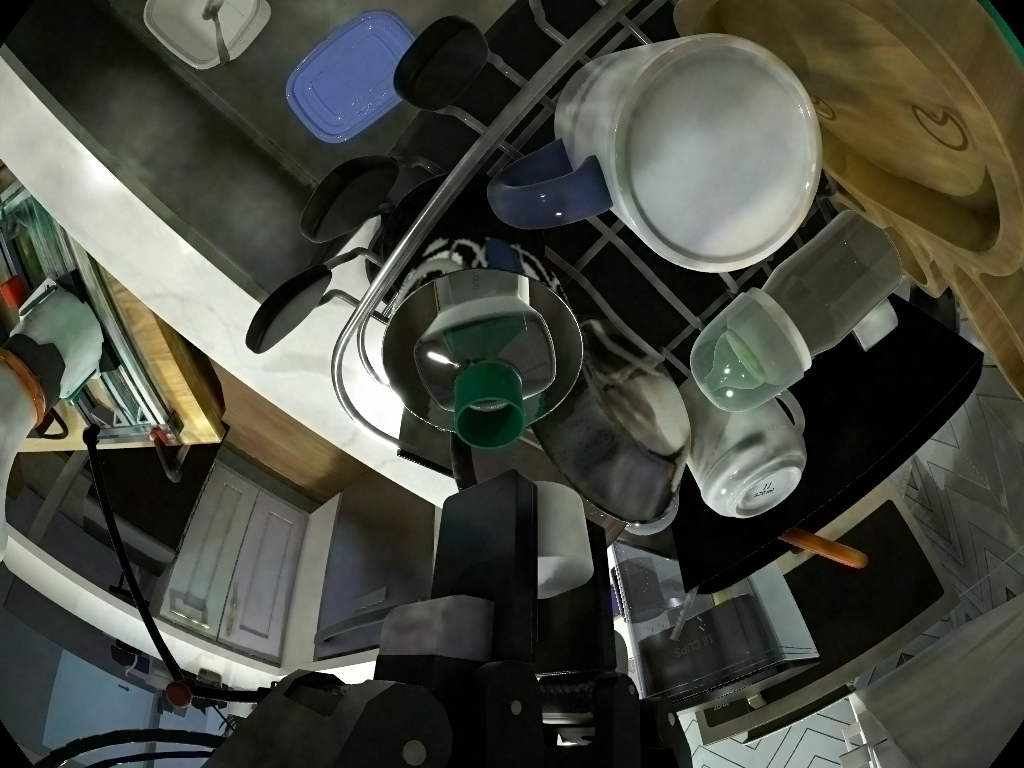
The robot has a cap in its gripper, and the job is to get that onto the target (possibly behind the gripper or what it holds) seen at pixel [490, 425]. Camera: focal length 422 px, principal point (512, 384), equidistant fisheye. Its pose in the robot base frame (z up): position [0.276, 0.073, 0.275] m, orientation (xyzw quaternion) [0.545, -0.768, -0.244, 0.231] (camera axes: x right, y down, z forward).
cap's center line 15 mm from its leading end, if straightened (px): (541, 567)

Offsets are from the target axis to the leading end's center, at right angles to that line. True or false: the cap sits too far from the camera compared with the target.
True

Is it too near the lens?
No

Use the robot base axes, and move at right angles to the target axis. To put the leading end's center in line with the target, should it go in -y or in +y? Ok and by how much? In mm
+y, 7.8 mm

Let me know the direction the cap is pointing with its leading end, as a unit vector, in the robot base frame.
[-0.02, -0.04, -1.00]
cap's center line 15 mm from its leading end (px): (538, 567)
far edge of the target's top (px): (493, 449)
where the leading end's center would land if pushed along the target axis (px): (520, 425)
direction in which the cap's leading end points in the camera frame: [-0.04, -0.63, 0.78]
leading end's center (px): (533, 510)
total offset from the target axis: 8.5 mm
